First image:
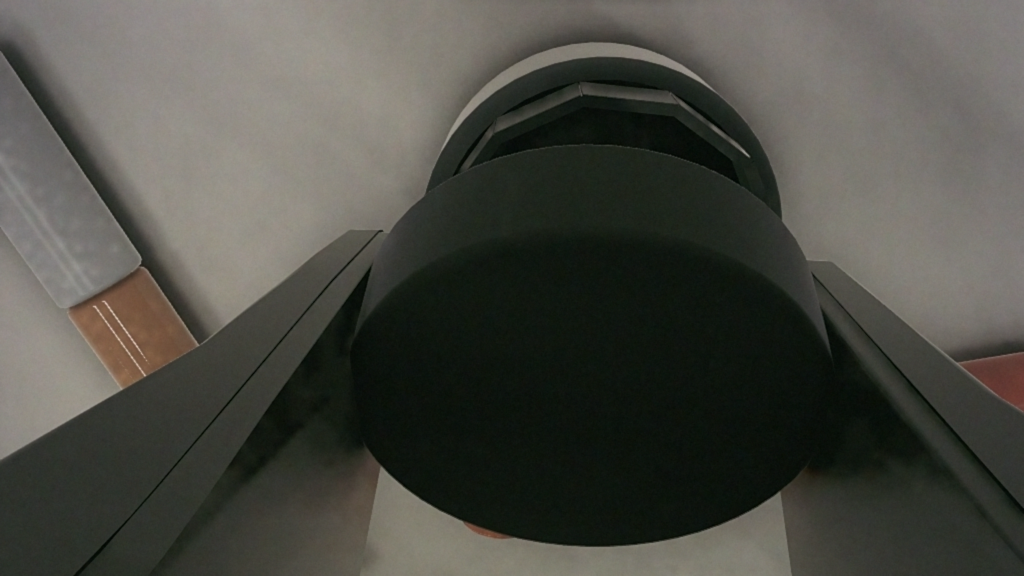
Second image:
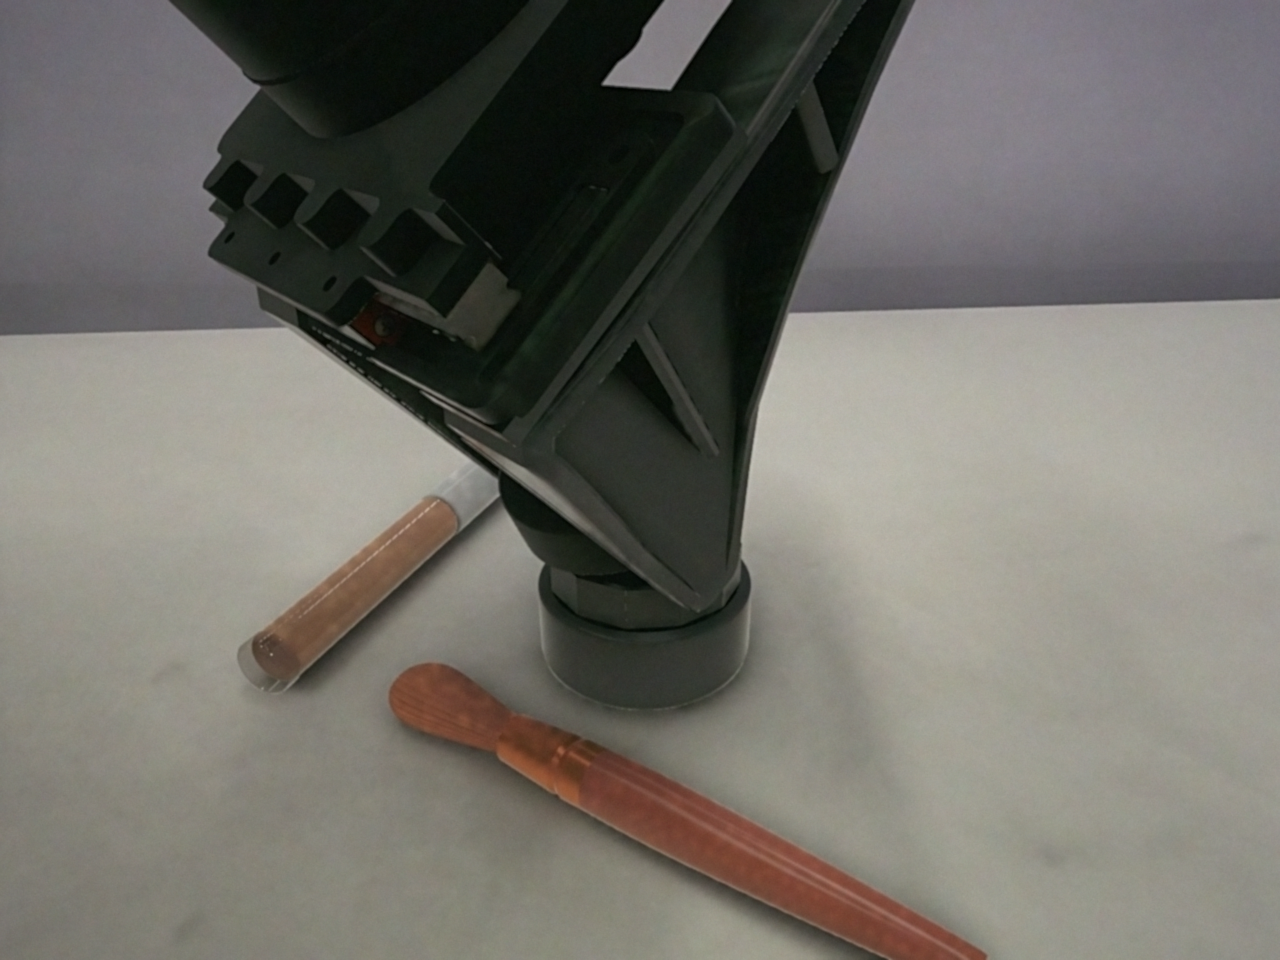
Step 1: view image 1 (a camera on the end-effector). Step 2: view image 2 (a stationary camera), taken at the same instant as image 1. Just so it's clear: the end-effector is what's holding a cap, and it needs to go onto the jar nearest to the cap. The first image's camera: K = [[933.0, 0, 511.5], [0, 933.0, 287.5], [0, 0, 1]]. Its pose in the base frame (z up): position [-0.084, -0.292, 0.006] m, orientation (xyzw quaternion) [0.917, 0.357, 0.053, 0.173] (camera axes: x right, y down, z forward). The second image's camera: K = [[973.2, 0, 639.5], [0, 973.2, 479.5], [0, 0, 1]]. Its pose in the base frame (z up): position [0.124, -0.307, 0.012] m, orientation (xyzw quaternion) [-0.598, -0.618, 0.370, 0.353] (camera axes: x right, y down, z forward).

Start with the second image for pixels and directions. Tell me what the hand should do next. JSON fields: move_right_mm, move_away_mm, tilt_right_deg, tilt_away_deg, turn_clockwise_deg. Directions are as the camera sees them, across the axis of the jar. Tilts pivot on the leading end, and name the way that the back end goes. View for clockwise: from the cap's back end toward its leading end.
{"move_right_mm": 3.5, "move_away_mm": -0.7, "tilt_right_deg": 19, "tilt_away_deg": 13, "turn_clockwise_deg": 0}
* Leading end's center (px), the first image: (586, 324)
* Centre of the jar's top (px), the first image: (606, 271)
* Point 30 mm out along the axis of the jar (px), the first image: (629, 386)
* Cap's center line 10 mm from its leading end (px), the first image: (585, 396)
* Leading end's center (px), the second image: (627, 488)
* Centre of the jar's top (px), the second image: (644, 535)
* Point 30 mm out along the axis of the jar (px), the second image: (643, 407)
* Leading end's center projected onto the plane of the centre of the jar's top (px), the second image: (627, 534)
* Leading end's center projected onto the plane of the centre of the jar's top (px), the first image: (581, 288)
